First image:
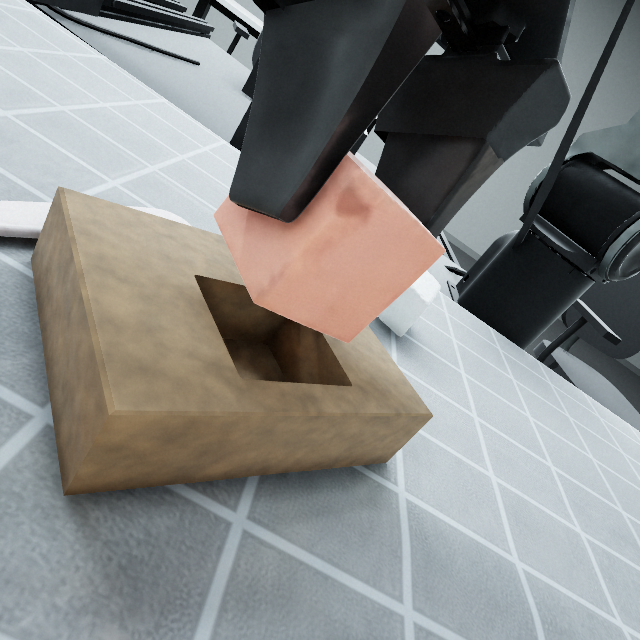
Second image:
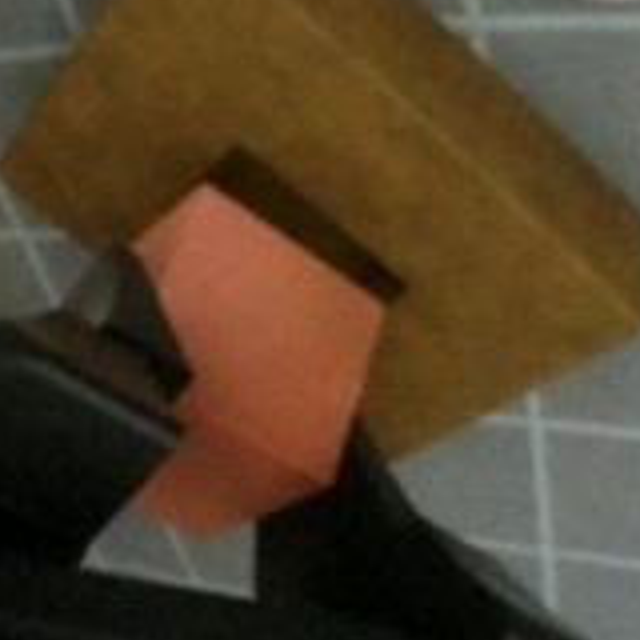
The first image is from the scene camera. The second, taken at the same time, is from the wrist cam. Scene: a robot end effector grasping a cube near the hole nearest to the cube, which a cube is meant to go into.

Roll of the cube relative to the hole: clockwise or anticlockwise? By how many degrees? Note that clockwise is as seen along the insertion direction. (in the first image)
3° clockwise

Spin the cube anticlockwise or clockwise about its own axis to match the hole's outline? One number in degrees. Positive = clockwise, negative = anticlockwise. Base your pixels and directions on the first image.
-3

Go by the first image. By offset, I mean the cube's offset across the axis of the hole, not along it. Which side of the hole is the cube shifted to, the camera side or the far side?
The far side, 0.9 mm.

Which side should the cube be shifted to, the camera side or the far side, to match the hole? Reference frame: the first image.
The camera side, 0.9 mm.

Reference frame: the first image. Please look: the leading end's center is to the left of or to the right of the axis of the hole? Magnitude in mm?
6.1 mm left

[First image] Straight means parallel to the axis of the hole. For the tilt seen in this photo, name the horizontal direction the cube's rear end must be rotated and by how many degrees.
Left, 8°

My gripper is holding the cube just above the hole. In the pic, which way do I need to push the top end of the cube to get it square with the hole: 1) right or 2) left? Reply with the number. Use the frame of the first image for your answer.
2

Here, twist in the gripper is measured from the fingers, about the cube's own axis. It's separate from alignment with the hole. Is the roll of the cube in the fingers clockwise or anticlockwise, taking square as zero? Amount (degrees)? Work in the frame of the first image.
1° clockwise

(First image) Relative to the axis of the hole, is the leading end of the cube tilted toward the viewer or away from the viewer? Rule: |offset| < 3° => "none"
toward

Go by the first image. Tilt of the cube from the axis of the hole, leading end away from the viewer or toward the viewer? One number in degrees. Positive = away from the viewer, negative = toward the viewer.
-6
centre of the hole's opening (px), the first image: (275, 331)
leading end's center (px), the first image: (282, 281)
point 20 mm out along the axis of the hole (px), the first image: (315, 275)
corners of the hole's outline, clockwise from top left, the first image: (192, 273), (299, 298), (356, 386), (240, 379)
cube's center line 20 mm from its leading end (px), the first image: (334, 225)
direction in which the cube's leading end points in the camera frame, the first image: [-0.67, 0.67, 0.31]
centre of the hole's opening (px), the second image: (265, 267)
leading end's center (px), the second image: (235, 288)
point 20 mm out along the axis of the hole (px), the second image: (221, 345)
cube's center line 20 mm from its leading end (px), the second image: (202, 387)
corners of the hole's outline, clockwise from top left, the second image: (236, 140), (413, 288), (289, 373), (132, 248)
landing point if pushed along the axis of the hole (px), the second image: (264, 240)
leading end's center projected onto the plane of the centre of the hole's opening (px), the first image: (258, 316)
